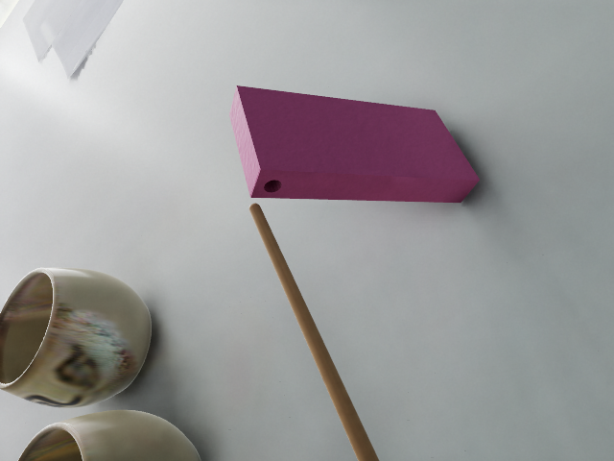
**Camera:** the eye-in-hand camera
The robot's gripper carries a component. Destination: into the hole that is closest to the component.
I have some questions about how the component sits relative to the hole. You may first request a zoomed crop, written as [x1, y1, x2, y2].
[180, 140, 300, 260]
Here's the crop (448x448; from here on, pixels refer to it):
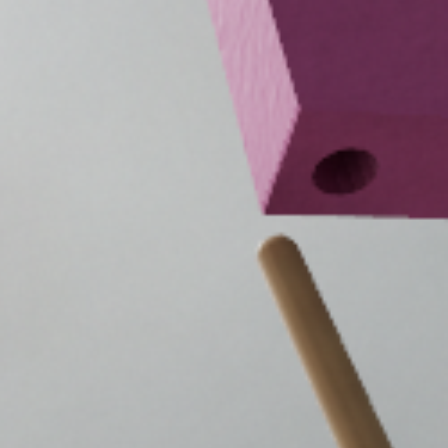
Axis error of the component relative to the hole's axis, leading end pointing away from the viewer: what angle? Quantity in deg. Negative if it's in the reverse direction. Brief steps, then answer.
Leading end at (270, 238)
10 mm back along its center line: (314, 337)
If it were straight, that would be at (293, 329)
The difference has a component of 17.7 px away from the viewer
At about 7.05 px/mm, that's 17.7 / 7.05 = 2.5 mm
Its back end leans asin(2.5 / 10) = 14° that way, so its leading end points toward the viewer
Answer: -14
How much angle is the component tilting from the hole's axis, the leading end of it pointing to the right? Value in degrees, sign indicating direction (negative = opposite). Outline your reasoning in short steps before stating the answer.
Leading end at (270, 238)
10 mm back along its center line: (314, 337)
If it were straight, that would be at (293, 329)
The difference has a component of 17.9 px to the right
At about 12.0 px/mm, that's 17.9 / 12.0 = 1.5 mm
Its back end leans asin(1.5 / 10) = 9° that way, so its leading end points to the left
Answer: -9
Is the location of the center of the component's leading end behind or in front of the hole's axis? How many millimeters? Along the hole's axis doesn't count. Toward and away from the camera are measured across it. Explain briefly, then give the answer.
Leading end at (270, 238), hole at (345, 172)
Gap along the axis ≈ 4.6 mm
Pushed straight in, it lands at (260, 199)
Its miss has a component of 3.9 px away from the viewer
Scale that way ≈ 7.48 px/mm
Offset = 3.9 / 7.48 = 0.5 mm
Answer: 0.5 mm behind
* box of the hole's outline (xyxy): [311, 148, 378, 195]
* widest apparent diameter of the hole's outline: 67 px
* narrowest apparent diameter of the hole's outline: 44 px
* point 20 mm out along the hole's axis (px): (398, 351)
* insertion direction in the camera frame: [-0.26, -0.78, 0.57]
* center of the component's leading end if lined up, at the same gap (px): (357, 211)
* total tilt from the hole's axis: 17 deg
